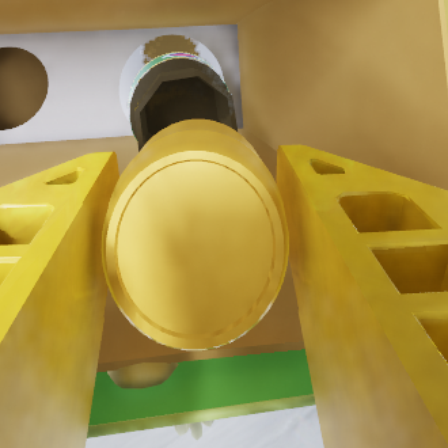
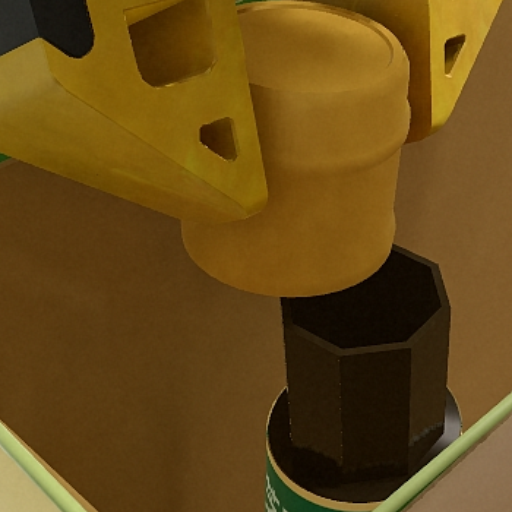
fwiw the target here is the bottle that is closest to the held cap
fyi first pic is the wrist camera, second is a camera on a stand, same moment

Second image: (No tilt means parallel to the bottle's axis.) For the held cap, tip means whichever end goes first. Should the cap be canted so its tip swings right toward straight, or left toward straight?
Right
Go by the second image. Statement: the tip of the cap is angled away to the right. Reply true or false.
false
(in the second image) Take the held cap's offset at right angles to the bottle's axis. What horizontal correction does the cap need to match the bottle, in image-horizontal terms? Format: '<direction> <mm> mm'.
right 12 mm
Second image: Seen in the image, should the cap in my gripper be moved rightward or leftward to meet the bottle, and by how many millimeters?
Rightward, 12 mm
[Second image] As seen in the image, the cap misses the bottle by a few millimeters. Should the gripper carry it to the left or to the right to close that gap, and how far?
To the right, 12 mm
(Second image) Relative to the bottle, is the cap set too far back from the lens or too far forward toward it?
Too far back from the lens, 10 mm.
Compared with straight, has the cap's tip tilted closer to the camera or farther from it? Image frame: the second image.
Closer to the camera.
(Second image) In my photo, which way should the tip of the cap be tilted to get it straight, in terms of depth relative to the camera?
Away from the camera
